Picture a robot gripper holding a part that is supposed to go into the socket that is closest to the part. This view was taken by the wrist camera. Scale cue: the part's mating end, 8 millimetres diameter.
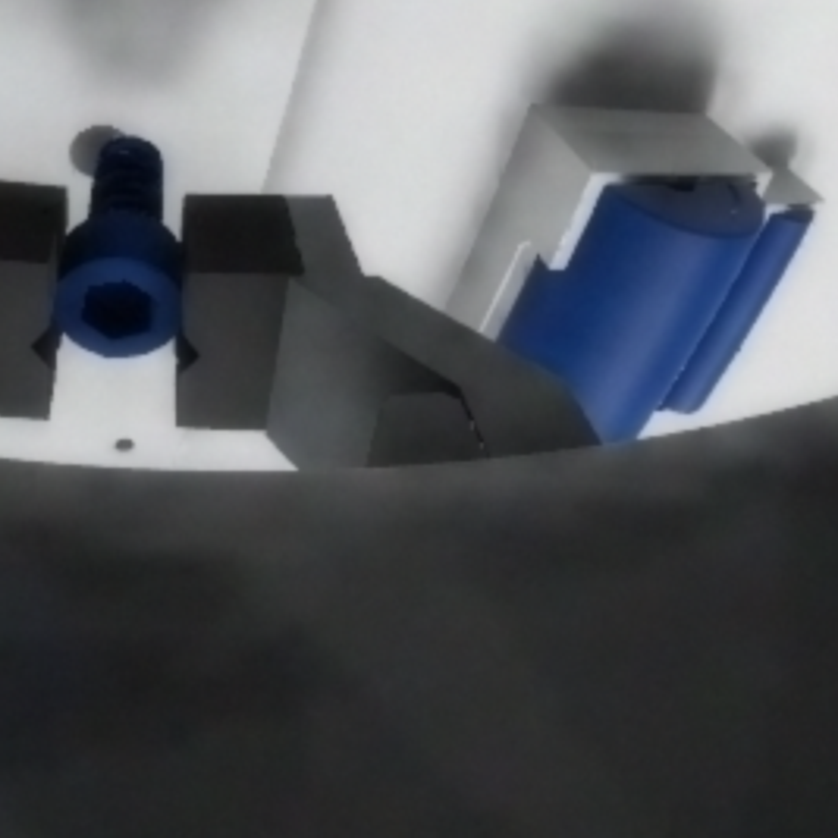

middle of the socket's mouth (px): [101, 152]
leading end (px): [129, 162]
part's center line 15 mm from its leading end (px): [124, 232]
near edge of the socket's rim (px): [97, 126]
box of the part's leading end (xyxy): [95, 133, 163, 191]
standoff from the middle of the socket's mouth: 0.010 m
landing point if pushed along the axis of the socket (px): [123, 120]
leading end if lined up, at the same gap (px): [105, 196]

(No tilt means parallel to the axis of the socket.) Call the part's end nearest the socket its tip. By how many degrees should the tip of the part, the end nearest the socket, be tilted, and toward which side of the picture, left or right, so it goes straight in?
6° to the left

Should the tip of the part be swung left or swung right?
It should be swung left.

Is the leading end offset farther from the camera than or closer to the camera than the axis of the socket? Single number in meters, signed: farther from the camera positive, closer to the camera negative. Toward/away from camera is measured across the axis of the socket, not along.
-0.005

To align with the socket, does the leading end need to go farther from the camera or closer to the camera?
farther

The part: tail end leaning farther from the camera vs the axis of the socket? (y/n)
no

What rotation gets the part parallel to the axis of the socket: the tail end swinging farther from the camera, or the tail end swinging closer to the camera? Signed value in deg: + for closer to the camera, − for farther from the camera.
-4
